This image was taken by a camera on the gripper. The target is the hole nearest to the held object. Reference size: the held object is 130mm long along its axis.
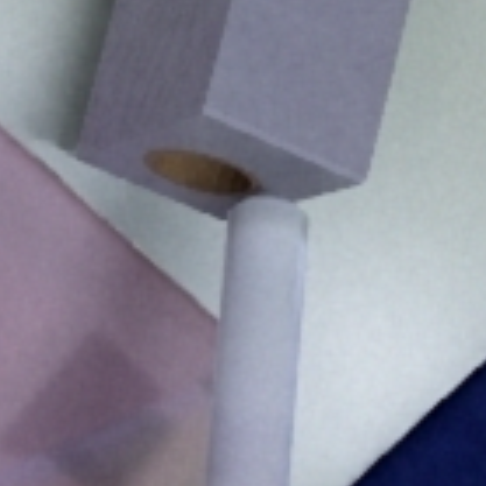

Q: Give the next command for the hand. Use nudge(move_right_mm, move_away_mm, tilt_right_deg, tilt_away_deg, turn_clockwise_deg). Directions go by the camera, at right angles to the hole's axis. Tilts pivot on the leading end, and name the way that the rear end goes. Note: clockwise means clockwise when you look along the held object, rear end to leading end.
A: nudge(-6.6, 4.5, -8, 9, 0)

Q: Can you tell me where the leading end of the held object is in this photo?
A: (269, 206)

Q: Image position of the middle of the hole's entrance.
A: (202, 173)

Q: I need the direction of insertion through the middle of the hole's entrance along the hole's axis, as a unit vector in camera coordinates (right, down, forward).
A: [0.24, -0.97, 0.11]

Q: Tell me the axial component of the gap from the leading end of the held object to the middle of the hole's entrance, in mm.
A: 2.8

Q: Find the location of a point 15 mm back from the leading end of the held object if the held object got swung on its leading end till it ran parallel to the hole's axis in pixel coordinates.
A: (229, 366)

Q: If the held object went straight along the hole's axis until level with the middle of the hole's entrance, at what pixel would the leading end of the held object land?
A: (277, 177)
